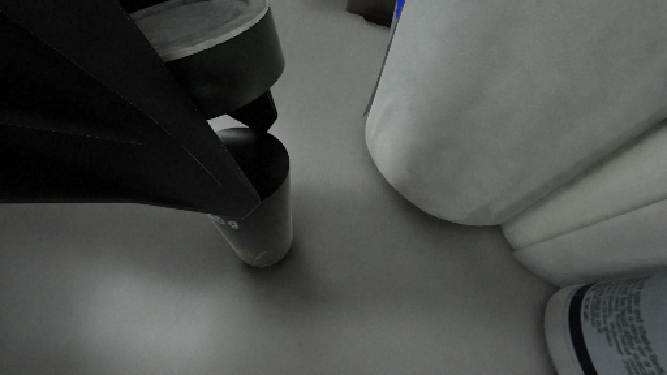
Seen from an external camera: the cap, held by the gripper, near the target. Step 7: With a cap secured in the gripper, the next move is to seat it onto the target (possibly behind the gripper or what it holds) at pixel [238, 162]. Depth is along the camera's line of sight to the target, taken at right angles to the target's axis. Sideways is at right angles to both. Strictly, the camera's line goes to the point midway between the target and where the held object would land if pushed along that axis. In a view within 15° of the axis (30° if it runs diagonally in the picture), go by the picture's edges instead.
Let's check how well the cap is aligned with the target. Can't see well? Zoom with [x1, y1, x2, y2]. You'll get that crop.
[0, 0, 300, 300]
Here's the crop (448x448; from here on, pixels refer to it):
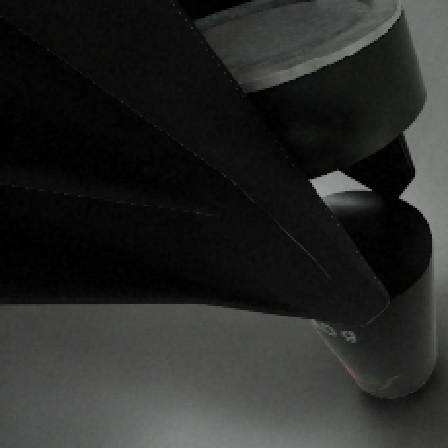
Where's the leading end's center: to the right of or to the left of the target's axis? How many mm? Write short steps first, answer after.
Leading end at [313, 114], target at [356, 243]
Gap along the axis ≈ 36.3 mm
Pushed straight on, it lands at [357, 243]
Its miss has a component of 1.3 px right
Scale that way ≈ 4.02 px/mm
Offset = 1.3 / 4.02 = 0.3 mm
Answer: 0.3 mm right
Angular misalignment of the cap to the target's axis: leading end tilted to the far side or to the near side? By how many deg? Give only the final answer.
11° to the near side
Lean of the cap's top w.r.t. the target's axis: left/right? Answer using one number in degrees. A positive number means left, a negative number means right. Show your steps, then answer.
Leading end at [313, 114]
10 mm back along its center line: [276, 49]
If it were straight, that would be at [292, 52]
The difference has a component of 14.5 px left
At about 7.36 px/mm, that's 14.5 / 7.36 = 2.0 mm
Its top leans asin(2.0 / 10) = 12° that way, so its leading end points right
Answer: 12
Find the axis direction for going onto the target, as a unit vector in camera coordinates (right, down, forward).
[-0.14, 0.53, 0.84]
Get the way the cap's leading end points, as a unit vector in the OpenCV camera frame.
[0.12, 0.59, 0.80]
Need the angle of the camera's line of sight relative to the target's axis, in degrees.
40
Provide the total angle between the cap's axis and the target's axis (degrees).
15
